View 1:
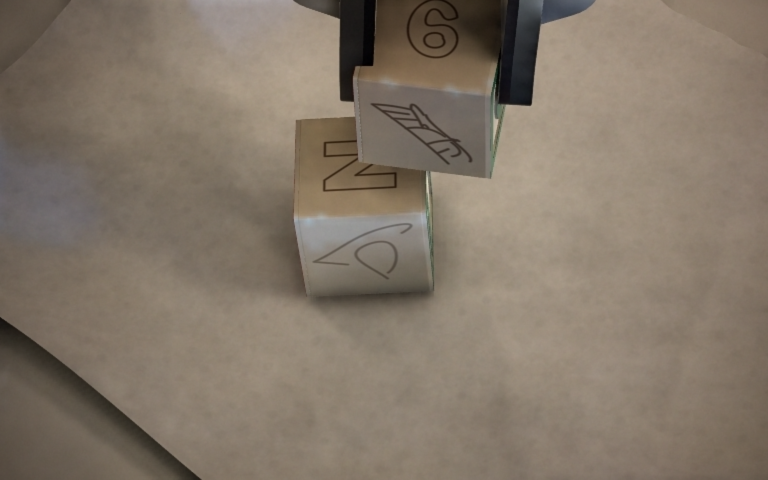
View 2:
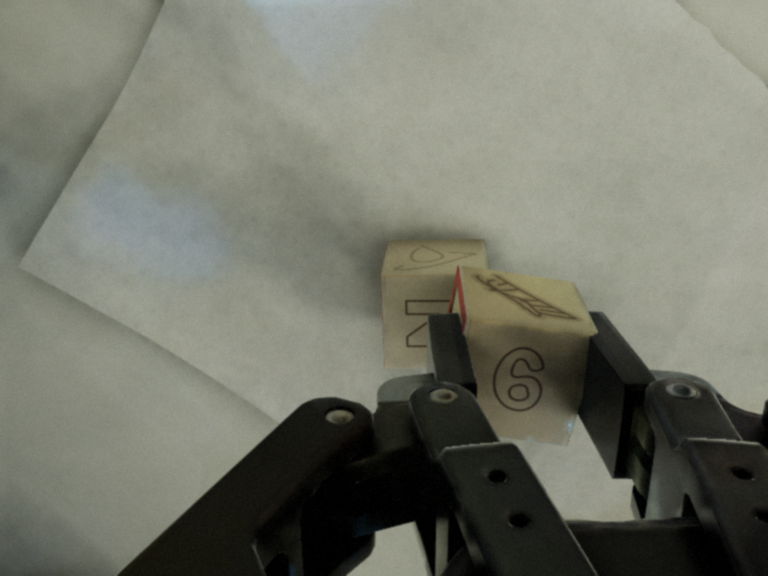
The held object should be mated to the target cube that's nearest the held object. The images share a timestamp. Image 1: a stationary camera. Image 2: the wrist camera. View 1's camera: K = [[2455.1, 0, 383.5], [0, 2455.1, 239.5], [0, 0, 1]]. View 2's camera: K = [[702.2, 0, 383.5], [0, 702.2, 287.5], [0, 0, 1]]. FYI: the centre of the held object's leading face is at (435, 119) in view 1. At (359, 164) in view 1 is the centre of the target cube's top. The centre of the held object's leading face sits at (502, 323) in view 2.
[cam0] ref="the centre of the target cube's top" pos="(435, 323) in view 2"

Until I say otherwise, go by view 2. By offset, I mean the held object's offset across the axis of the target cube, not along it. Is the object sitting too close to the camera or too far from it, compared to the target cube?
Too close
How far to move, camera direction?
3 mm away from the camera.
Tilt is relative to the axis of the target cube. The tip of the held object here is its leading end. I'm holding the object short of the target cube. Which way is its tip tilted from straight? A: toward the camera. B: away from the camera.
A
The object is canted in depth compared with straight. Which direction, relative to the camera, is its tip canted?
Toward the camera
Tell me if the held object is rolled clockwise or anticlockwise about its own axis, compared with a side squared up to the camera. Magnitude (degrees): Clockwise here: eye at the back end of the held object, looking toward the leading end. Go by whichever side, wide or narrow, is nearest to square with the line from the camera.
Clockwise, 25°
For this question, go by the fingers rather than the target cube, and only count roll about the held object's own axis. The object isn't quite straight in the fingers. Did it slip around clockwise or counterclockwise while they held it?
It slipped around clockwise, 9 degrees.
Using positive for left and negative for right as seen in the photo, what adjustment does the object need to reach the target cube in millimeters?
+18 mm
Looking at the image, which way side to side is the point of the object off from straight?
Left
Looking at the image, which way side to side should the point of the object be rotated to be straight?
Right
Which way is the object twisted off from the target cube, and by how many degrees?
Clockwise, 11°
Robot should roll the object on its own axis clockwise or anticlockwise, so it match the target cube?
anticlockwise
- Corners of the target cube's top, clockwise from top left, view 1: (295, 117), (425, 111), (426, 213), (292, 219)
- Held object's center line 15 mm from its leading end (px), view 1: (434, 77)
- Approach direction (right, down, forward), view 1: [0.07, 0.61, 0.79]
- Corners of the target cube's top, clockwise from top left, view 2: (380, 274), (490, 274), (488, 371), (384, 370)
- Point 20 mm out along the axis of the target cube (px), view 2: (434, 358)
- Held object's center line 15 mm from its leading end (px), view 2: (510, 352)
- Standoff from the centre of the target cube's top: 9 mm
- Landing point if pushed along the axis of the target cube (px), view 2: (500, 309)
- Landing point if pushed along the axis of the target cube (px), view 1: (438, 145)
